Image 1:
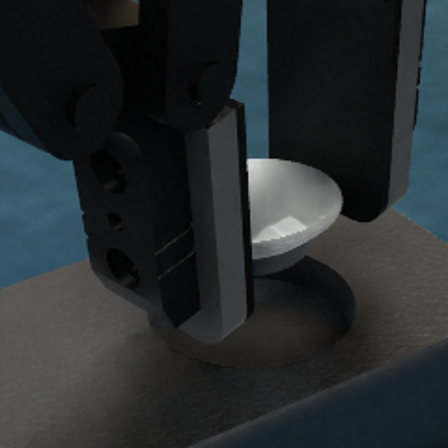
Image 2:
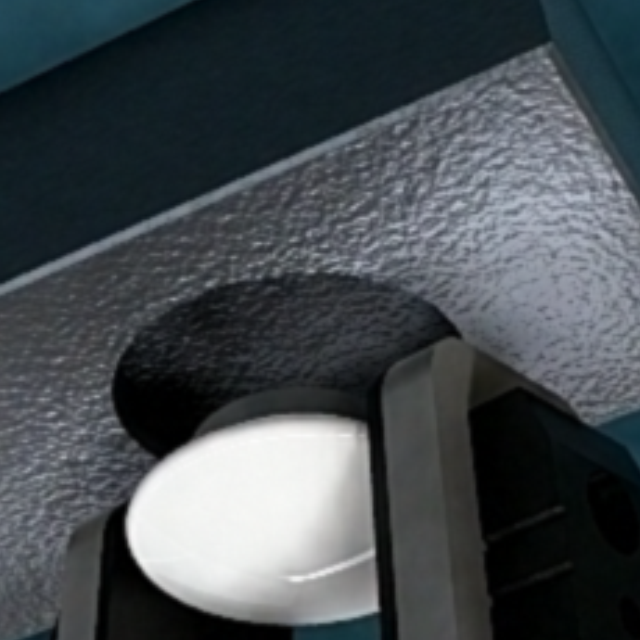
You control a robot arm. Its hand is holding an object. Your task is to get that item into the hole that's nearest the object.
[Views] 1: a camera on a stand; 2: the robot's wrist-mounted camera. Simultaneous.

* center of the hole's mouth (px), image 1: (248, 302)
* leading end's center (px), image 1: (247, 244)
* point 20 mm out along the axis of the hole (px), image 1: (251, 192)
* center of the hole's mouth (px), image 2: (293, 387)
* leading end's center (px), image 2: (299, 456)
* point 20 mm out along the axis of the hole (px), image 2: (310, 586)
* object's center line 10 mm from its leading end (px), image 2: (300, 558)
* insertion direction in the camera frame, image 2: [-0.12, -0.70, 0.71]
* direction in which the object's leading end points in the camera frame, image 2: [-0.06, -0.66, 0.75]
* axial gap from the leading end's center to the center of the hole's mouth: 9 mm
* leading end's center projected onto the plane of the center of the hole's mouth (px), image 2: (292, 370)
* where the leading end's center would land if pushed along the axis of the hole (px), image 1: (246, 293)

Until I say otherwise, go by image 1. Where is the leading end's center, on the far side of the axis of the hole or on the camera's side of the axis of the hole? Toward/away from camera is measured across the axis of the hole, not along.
far side

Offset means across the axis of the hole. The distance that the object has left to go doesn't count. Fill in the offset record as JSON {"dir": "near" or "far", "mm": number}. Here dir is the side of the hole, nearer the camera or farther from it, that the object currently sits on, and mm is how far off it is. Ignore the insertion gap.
{"dir": "far", "mm": 3}

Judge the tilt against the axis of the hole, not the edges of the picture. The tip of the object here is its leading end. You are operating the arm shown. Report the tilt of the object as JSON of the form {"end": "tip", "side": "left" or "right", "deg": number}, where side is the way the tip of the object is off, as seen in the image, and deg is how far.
{"end": "tip", "side": "right", "deg": 4}

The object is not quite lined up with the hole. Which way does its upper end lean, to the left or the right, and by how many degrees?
To the left, 4°

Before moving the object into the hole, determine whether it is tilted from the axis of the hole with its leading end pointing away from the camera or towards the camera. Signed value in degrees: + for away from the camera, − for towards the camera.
-3

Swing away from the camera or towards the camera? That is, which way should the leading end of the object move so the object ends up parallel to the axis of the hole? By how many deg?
away, 3 deg

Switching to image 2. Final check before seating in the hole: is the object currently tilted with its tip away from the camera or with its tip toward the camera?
It is tilted with its tip 3° away from the camera.

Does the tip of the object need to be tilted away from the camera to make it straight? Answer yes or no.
no

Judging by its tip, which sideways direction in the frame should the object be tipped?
Left

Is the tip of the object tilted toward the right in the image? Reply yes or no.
yes
